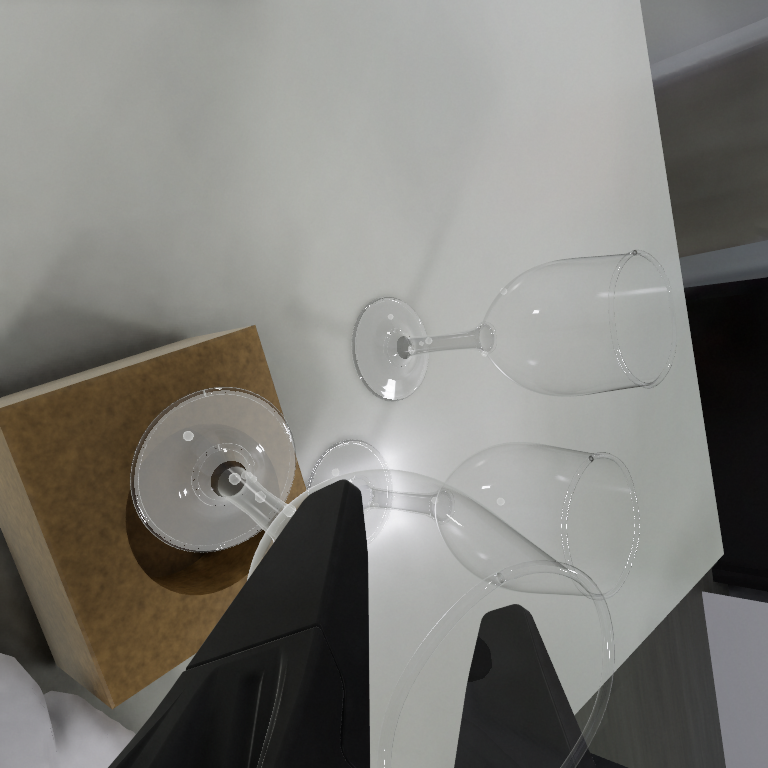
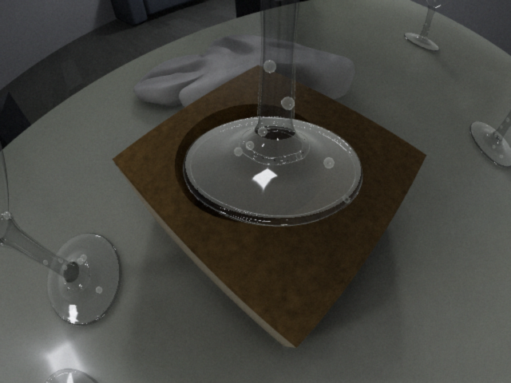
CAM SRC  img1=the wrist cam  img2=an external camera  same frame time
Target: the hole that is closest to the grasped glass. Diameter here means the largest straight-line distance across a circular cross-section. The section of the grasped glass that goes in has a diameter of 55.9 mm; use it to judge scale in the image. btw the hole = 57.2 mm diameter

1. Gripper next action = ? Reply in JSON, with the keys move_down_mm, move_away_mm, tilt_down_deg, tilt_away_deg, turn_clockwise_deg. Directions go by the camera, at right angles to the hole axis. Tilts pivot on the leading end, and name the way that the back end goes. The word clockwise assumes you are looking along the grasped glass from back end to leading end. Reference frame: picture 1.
{"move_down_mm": 13.0, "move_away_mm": 4.3, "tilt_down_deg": -15, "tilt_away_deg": 7, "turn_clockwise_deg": 0}

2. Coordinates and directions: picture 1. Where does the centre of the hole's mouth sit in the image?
[209, 508]

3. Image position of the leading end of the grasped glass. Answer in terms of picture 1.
[217, 469]

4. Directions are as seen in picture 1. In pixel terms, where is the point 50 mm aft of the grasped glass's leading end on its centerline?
[279, 522]

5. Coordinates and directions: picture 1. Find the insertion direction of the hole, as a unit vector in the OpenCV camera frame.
[-0.68, 0.04, 0.73]

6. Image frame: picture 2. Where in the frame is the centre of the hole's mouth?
[251, 151]

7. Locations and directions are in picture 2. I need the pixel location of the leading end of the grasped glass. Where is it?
[273, 161]

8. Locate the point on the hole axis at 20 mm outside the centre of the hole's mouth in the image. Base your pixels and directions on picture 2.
[248, 108]

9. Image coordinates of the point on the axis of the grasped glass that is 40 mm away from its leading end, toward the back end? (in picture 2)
[279, 28]

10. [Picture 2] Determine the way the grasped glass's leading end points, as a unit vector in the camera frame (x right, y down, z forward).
[-0.01, 0.76, 0.65]

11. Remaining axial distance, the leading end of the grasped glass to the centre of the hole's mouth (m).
0.0080 m

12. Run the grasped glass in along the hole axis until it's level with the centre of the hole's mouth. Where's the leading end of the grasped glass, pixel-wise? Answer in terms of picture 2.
[273, 176]

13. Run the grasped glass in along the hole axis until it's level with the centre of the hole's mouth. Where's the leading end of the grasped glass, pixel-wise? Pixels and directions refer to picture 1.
[205, 468]

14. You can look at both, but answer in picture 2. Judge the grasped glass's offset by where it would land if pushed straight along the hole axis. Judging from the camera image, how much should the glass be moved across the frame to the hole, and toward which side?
7.4 mm toward the left

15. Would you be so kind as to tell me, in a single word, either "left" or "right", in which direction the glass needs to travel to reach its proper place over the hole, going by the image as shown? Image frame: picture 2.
left

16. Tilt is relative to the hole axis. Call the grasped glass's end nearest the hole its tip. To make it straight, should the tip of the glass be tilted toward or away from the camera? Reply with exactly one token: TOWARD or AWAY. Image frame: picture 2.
AWAY

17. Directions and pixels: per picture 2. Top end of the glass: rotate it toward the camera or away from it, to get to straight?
Toward
